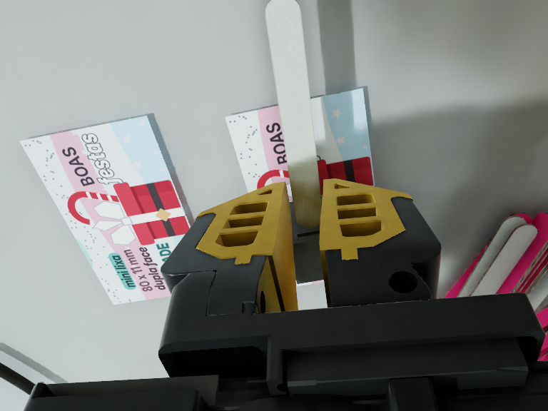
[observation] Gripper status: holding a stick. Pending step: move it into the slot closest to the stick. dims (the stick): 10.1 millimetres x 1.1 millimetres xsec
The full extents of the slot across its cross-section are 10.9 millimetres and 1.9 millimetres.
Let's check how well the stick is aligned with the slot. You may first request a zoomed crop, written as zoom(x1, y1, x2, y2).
zoom(250, 140, 360, 250)
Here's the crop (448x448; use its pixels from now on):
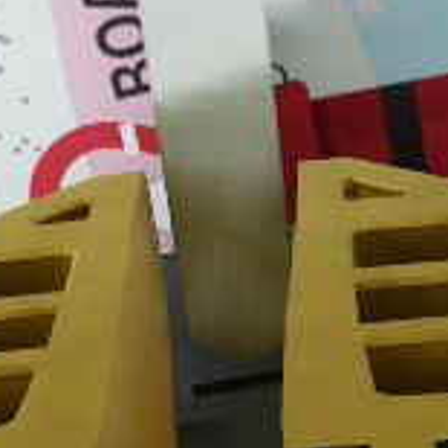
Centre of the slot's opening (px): x=250, y=381
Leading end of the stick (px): x=246, y=354
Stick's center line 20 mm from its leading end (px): x=222, y=168
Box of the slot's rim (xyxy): [191, 364, 311, 398]
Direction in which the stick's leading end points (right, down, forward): [0.14, 0.81, 0.57]
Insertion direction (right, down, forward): [0.22, 0.79, 0.57]
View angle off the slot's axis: 51°
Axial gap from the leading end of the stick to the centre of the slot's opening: 1.3 mm
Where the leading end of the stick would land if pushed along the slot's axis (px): x=248, y=365
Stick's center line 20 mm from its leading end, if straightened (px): x=205, y=173
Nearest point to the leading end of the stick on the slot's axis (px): x=248, y=370
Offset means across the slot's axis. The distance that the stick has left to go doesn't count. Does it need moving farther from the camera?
No.
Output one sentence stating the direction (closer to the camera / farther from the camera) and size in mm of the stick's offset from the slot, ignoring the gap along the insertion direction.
The stick is 2.3 mm farther from the camera.
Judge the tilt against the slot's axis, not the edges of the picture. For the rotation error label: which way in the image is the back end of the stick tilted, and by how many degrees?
Right, 4°
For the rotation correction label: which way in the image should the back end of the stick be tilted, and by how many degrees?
Left, 4°
